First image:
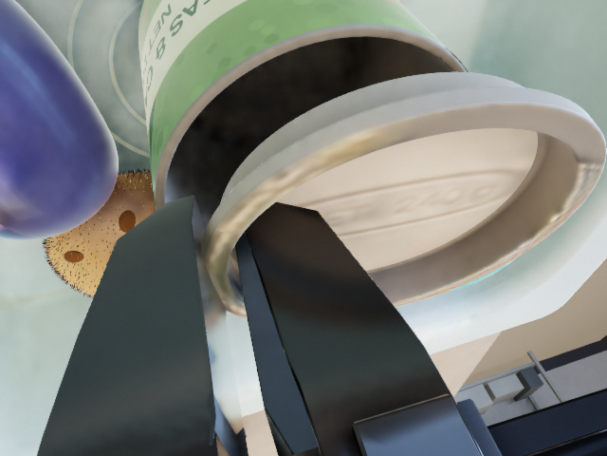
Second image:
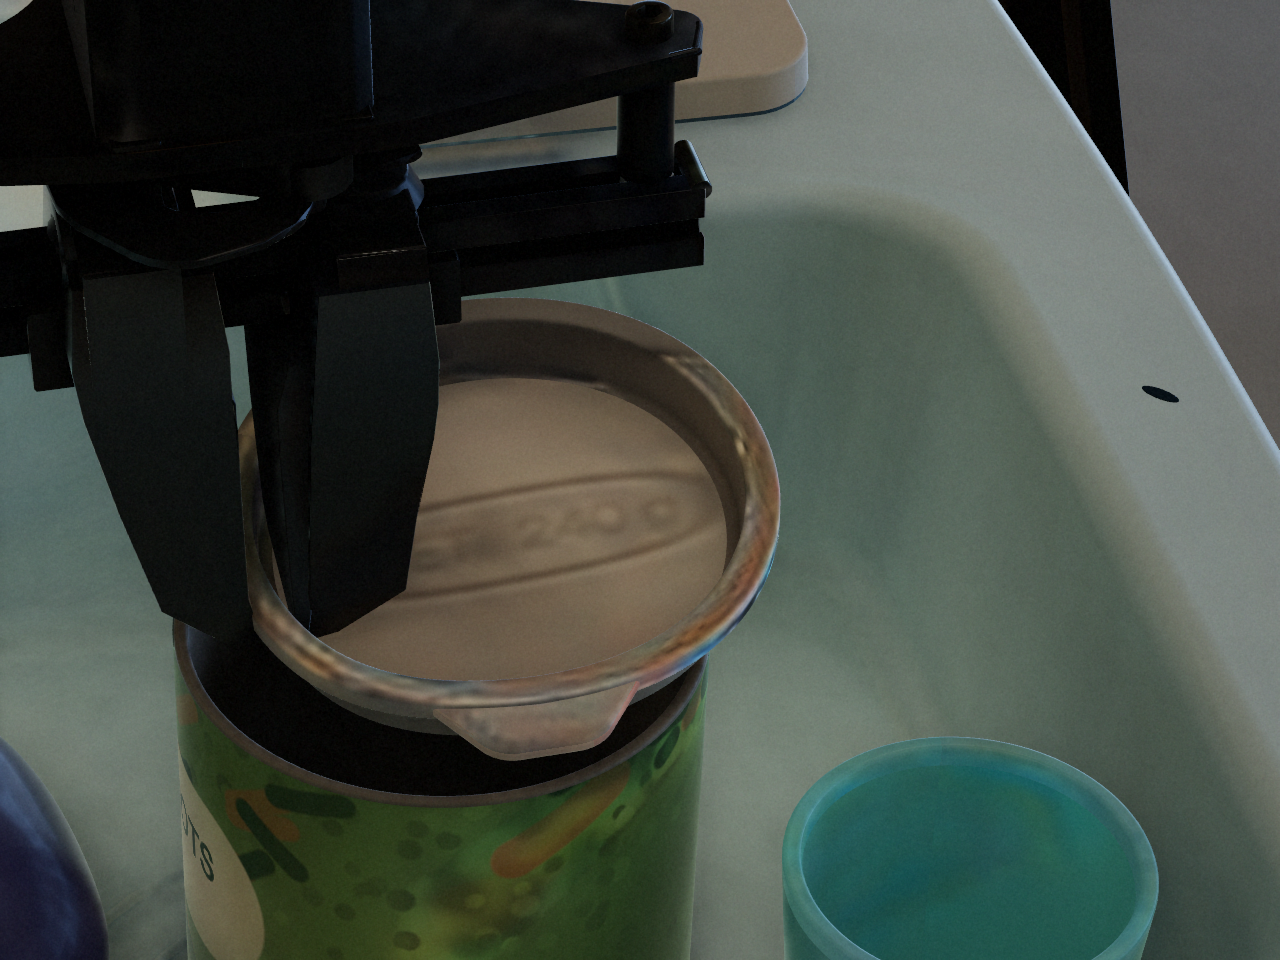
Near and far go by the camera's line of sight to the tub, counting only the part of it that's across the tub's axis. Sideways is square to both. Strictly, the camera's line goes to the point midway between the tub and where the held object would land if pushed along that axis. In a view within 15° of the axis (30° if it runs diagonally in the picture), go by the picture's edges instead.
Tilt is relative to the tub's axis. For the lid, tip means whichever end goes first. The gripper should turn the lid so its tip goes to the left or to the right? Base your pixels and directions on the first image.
So the tip goes to the left.
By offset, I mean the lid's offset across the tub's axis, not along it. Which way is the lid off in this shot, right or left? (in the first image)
It's off to the right.
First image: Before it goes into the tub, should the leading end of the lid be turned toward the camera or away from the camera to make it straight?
away
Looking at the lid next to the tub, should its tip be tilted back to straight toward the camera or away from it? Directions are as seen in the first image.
Its tip should be tilted back away from the camera.
